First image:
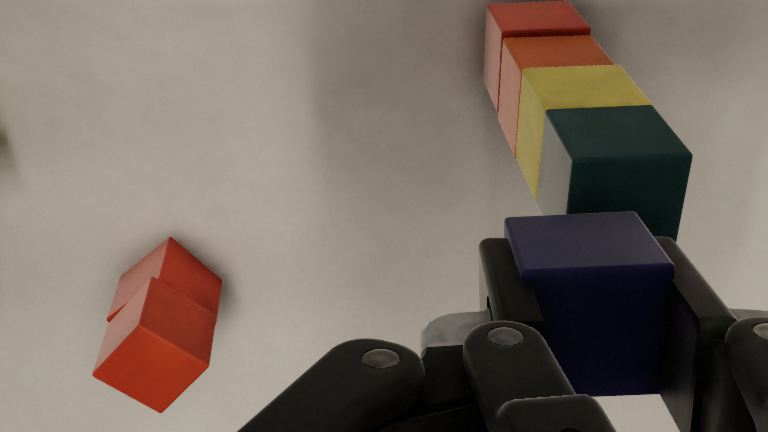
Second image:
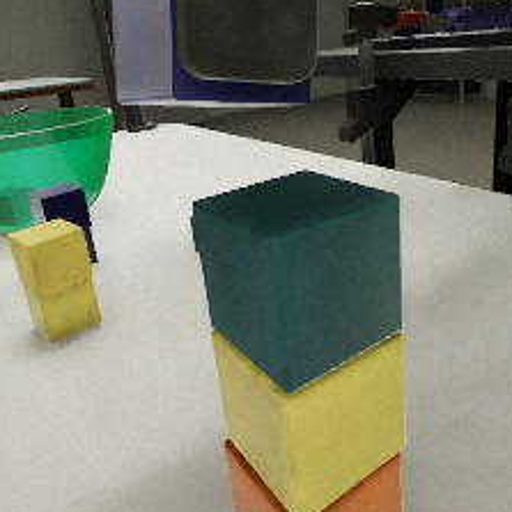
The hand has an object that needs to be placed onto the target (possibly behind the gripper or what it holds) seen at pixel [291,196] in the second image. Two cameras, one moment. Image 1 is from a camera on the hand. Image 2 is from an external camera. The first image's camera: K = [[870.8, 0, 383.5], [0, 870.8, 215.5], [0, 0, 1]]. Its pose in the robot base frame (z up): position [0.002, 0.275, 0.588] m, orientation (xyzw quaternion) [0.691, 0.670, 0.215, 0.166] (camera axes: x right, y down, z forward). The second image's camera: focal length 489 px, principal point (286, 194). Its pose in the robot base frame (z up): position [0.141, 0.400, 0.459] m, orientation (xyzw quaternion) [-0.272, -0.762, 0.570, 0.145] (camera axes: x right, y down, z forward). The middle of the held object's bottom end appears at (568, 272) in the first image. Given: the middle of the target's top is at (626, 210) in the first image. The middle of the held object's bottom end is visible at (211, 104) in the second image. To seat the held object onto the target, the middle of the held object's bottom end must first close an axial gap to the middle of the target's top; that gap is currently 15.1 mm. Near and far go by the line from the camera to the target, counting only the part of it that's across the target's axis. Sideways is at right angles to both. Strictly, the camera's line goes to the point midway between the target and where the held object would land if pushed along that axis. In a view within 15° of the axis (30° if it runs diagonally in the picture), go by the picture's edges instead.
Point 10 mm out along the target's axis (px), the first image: (641, 235)
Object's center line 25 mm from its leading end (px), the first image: (595, 333)
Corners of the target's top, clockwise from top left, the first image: (572, 159), (695, 153), (675, 257), (560, 263)
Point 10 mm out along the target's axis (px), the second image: (286, 138)
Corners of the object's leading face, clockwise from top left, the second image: (115, 104), (175, 100), (312, 105), (235, 107)
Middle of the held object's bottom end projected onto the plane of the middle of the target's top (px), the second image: (222, 185)
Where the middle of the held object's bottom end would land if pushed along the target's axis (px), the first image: (550, 231)

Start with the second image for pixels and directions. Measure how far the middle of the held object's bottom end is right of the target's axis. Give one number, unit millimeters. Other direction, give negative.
-11.9

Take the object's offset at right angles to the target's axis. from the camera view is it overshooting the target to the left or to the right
to the left

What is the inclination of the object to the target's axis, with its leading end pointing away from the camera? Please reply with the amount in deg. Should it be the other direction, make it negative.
-9

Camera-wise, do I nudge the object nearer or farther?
nearer

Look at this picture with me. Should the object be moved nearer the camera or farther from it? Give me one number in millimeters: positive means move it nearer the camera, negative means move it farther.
+11.5 mm

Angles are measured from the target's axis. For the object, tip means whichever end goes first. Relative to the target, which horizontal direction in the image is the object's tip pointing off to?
Left

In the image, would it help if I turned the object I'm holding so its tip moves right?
Yes

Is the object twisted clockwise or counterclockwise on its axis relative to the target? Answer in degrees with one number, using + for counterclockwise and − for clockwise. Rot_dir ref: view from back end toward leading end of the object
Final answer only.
2

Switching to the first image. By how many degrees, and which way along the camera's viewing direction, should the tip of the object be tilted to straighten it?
11° toward the camera
